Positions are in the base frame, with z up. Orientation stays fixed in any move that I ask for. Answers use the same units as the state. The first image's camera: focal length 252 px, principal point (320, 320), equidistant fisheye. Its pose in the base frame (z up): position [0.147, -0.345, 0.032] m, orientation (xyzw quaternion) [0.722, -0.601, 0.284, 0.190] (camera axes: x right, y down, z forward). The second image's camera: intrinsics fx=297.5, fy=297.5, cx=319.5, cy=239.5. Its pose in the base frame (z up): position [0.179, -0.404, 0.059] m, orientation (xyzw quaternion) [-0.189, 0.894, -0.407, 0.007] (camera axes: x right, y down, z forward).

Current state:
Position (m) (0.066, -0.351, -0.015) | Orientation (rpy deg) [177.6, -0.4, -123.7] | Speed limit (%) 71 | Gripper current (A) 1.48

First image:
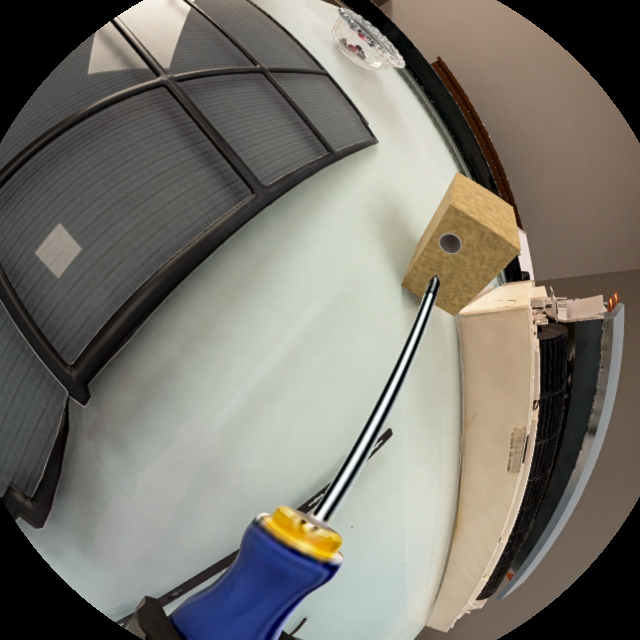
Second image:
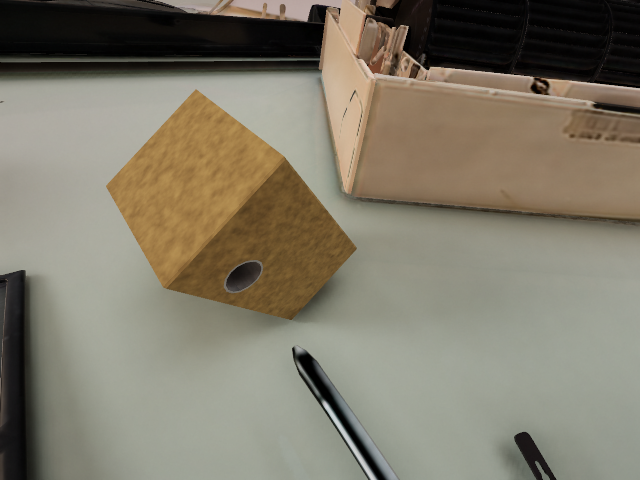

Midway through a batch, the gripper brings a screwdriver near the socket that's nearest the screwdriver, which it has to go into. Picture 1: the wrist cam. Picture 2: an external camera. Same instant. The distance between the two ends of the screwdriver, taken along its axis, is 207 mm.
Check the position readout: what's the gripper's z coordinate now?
-0.015

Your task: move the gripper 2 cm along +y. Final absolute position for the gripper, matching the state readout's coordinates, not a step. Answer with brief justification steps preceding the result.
Now at (0.066, -0.351, -0.015)
Move by (0.000, 0.020, 0.000)
x: 0.066 + 0.000 = 0.066
y: -0.351 + 0.020 = -0.331
z: -0.015 + 0.000 = -0.015
Answer: (0.066, -0.331, -0.015)

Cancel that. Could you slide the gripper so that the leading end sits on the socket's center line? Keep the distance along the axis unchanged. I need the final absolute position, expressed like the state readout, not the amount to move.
(0.066, -0.351, -0.012)
